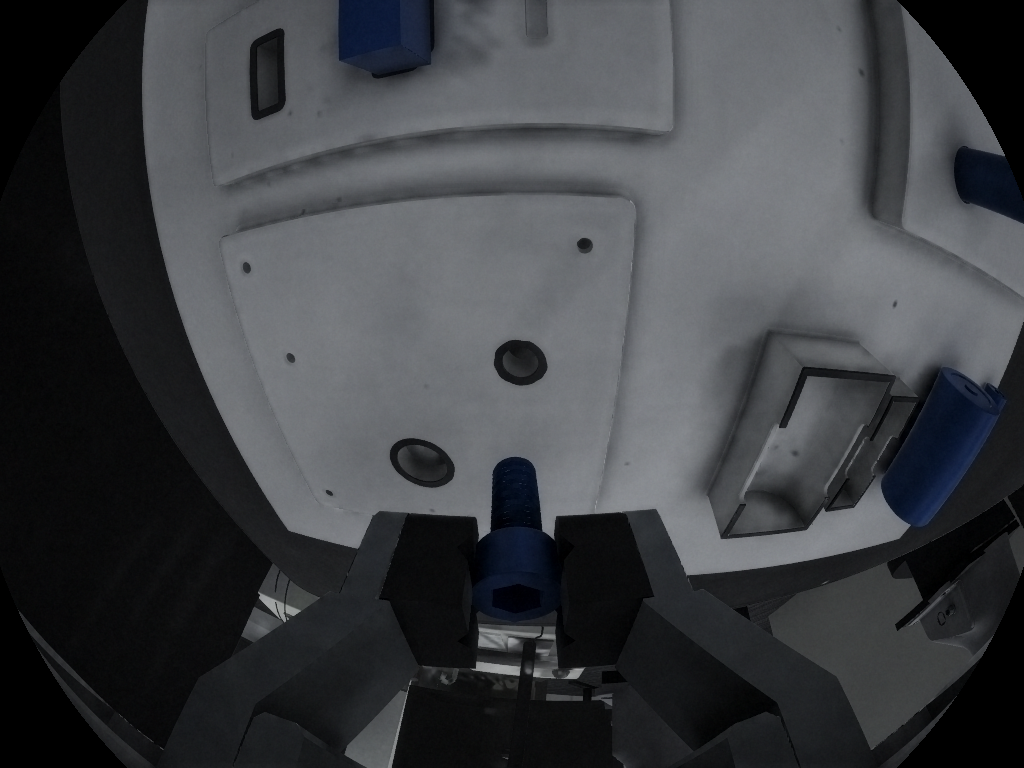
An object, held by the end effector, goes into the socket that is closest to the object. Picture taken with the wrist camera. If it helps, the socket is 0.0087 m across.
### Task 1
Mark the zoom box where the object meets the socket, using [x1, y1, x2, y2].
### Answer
[320, 170, 730, 580]
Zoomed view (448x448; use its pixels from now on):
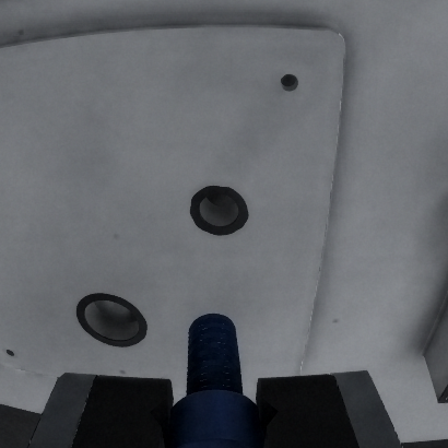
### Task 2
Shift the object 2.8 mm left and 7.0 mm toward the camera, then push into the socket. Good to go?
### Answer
Not yet. Swing the object's rear end 6 deg left and 10 deg away from the camera, pivoting on its leading end. Then make that move, and slide it straight in.
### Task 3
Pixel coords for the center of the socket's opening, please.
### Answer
(218, 211)
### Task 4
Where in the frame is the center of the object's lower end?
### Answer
(212, 330)
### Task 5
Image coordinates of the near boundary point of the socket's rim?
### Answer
(221, 193)
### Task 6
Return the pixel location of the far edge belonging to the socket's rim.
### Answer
(216, 228)
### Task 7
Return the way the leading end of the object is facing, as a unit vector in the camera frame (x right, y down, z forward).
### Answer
[-0.01, -0.40, 0.91]
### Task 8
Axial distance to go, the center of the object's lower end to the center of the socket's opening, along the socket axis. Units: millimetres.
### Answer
28.8 mm
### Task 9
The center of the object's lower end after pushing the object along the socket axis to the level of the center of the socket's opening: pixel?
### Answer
(226, 239)
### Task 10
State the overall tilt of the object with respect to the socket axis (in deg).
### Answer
12
